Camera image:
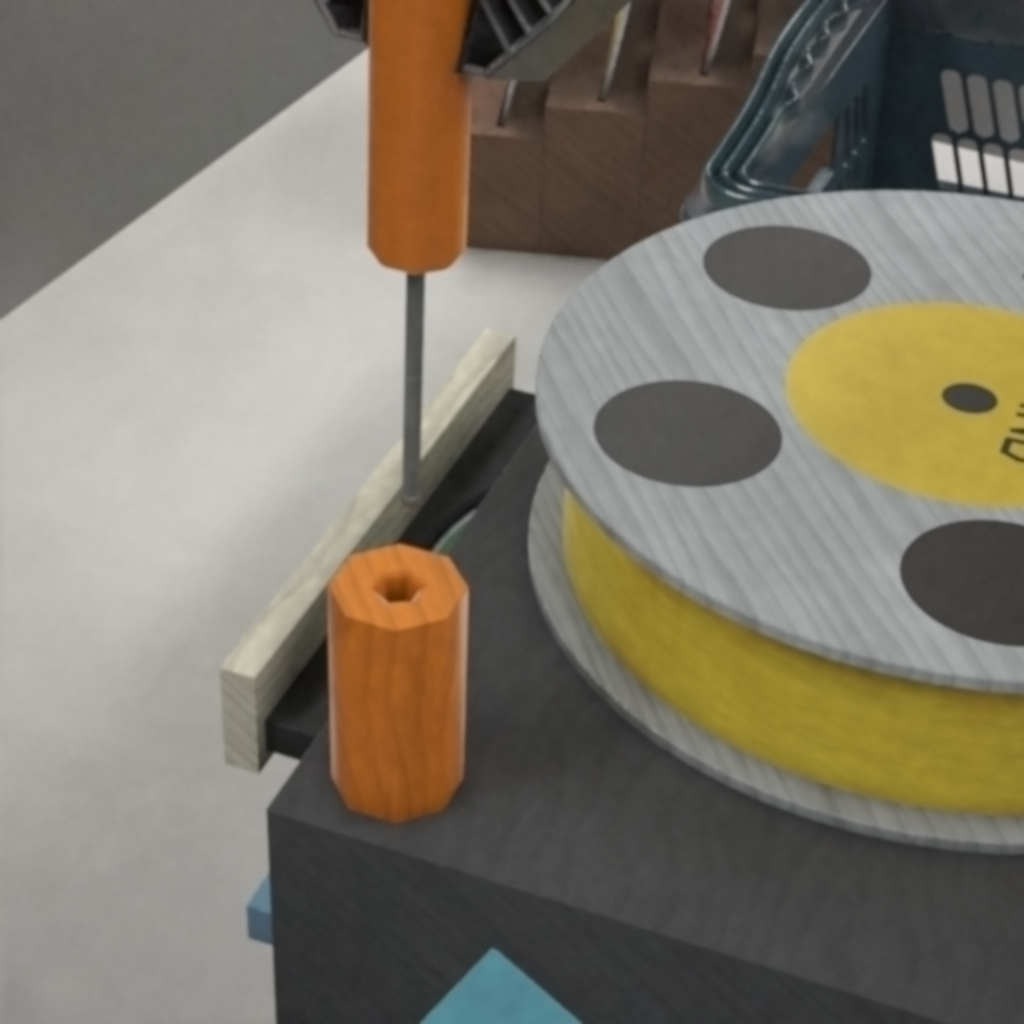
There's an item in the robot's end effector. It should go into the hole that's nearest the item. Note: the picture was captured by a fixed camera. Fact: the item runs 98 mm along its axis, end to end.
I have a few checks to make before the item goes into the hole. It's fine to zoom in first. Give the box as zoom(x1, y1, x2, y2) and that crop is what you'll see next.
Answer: zoom(280, 280, 620, 620)
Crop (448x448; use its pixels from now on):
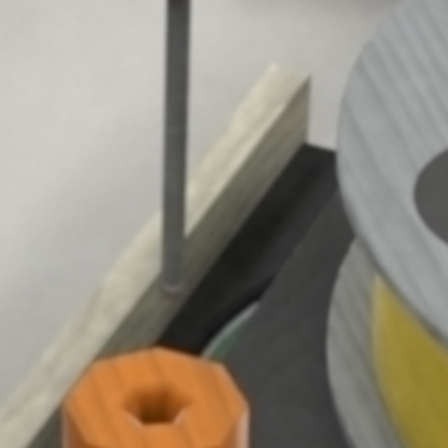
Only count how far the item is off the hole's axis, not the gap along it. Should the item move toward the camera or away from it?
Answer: toward
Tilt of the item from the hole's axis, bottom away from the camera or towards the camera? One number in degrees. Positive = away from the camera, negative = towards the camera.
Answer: 0
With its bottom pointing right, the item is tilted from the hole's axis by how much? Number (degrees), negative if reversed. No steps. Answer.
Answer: -1
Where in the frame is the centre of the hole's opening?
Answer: (155, 402)
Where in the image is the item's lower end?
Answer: (171, 297)
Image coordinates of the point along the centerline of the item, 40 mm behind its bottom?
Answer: (178, 24)
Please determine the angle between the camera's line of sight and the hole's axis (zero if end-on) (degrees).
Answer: 52°
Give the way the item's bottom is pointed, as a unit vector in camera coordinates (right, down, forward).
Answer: [-0.05, 0.81, 0.59]
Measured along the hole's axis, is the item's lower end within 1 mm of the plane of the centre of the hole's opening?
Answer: no
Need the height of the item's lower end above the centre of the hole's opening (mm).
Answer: 15 mm
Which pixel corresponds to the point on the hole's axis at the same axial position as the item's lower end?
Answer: (155, 311)
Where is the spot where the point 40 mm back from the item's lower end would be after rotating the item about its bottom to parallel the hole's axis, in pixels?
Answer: (173, 25)
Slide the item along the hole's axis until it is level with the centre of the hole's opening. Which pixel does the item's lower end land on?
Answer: (171, 388)
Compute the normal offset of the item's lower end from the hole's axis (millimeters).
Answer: 4 mm
